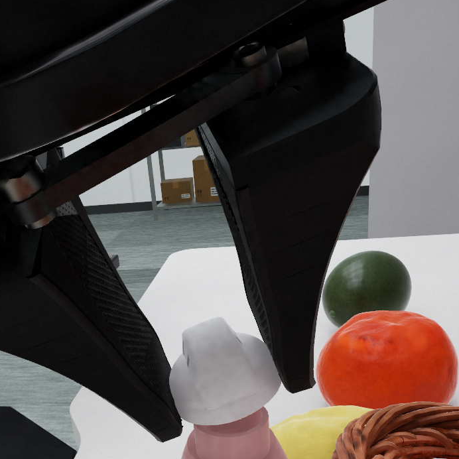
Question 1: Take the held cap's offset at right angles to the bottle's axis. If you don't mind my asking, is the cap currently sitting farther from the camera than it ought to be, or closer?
farther

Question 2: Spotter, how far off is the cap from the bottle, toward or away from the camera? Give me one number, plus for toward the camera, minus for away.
-4.1 mm

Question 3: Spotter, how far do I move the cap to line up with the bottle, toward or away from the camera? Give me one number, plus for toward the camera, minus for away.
+4.1 mm

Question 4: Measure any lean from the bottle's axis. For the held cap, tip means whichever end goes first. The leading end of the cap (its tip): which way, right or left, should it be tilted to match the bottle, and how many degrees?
Left, 14°

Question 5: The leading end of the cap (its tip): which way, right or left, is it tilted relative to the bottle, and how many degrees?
Right, 14°

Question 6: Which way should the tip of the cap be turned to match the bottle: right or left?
Left

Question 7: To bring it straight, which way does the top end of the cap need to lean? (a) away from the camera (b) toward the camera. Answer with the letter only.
a

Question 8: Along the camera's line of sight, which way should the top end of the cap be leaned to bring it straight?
Away from the camera
